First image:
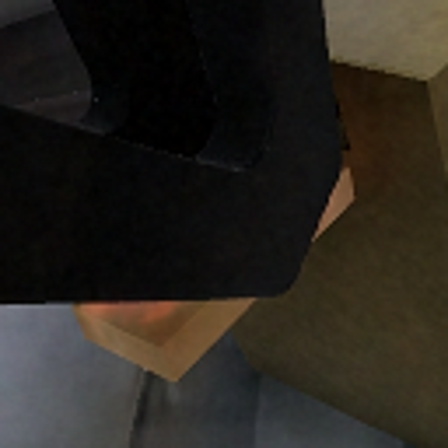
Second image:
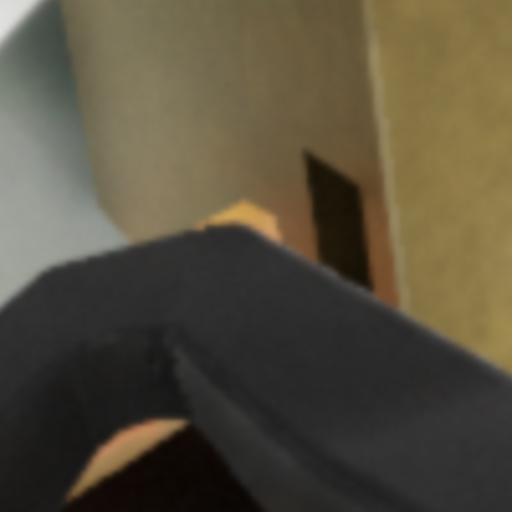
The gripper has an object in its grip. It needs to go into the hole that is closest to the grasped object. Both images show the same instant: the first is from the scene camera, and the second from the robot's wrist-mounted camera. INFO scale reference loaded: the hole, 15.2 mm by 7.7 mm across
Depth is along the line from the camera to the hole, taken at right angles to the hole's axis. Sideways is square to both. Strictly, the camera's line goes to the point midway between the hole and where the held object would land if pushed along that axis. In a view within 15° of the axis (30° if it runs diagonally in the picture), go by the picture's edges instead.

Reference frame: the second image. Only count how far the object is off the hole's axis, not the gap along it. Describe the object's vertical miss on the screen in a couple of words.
Too far up
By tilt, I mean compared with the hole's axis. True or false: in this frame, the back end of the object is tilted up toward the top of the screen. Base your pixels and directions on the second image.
False
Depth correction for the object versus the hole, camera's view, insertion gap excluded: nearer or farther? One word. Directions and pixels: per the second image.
nearer
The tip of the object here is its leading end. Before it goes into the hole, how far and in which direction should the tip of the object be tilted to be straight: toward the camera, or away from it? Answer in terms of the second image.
4.0° toward the camera
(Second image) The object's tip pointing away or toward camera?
away
